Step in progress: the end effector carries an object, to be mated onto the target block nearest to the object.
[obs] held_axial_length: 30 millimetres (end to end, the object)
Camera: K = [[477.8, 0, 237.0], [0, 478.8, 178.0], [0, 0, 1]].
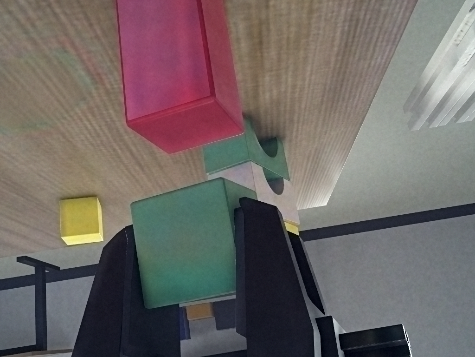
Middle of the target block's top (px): [189, 130]
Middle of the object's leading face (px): [196, 195]
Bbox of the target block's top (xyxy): [124, 98, 246, 156]
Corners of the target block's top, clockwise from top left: [124, 126], [215, 98], [246, 134], [168, 156]
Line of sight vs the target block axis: 65°
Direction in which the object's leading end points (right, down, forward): [-0.19, -0.95, 0.23]
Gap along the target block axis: 22 mm
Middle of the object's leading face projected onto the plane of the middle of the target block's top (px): [188, 130]

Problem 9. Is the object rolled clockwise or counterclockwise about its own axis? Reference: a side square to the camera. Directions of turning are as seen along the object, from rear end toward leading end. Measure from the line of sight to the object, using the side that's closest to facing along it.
Counterclockwise

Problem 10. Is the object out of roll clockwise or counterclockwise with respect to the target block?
Counterclockwise

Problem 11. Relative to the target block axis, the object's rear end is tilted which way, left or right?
Right

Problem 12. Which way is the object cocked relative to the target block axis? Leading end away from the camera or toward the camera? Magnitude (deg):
Toward, 5°
